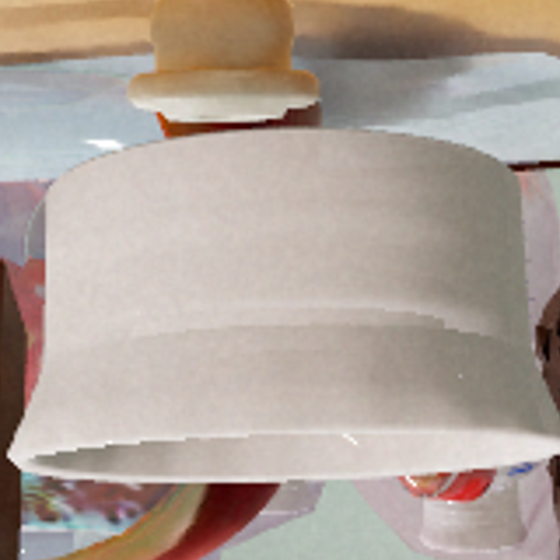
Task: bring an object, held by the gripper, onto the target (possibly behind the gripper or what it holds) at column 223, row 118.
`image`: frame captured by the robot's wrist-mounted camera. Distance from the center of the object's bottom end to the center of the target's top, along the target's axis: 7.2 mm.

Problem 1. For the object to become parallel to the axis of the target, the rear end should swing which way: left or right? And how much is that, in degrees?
0°

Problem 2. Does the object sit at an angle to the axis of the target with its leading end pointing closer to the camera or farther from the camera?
Farther

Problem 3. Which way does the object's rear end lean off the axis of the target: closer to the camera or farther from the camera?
Closer

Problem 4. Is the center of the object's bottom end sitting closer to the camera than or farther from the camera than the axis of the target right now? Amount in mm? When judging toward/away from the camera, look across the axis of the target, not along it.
Hard to tell from this view: somewhere between 15.0 mm closer and 4.0 mm farther. I'd look again from closer, or from another side.

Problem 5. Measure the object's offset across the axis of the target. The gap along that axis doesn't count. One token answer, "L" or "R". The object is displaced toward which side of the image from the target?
R

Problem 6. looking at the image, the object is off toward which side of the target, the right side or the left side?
the right side
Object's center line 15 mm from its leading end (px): [288, 364]
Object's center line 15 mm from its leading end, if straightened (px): [287, 365]
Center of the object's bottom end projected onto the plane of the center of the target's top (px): [282, 115]
